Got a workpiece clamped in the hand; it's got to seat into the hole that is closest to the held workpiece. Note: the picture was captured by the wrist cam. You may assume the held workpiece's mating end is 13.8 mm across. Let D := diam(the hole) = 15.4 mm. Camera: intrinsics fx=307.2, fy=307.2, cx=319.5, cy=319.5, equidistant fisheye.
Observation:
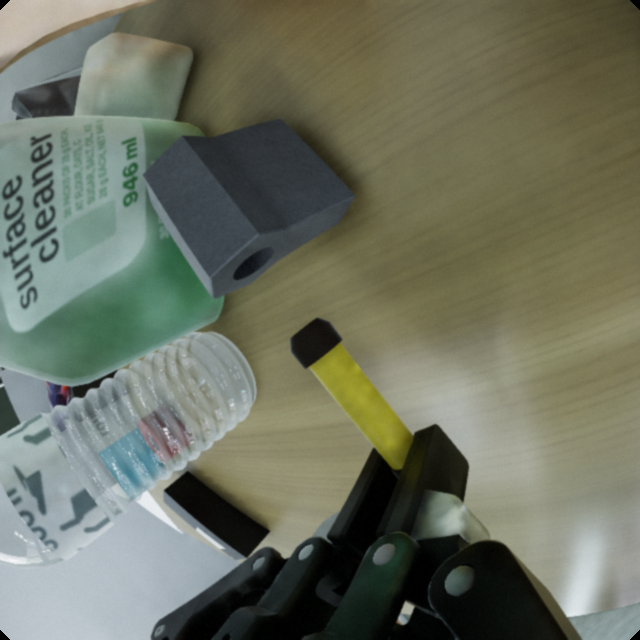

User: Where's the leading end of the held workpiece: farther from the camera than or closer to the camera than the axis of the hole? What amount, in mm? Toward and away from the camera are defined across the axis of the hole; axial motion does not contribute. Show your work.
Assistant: Leading end at [303, 328], hole at [254, 263]
Gap along the axis ≈ 25.0 mm
Pushed straight in, it lands at [251, 260]
Its miss has a component of 4.2 px closer to the camera
Scale that way ≈ 1.05 px/mm
Offset = 4.2 / 1.05 = 4.0 mm
Answer: closer, 4.0 mm
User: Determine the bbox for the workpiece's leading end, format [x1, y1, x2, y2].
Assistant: [287, 315, 320, 341]
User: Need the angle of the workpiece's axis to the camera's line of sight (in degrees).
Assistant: 87°
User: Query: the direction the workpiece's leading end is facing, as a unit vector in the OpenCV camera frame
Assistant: [-0.62, -0.78, 0.03]
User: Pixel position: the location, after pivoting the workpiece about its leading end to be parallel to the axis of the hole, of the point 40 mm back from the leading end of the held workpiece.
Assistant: [387, 435]
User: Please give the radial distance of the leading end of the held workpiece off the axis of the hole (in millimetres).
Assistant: 4.0 mm
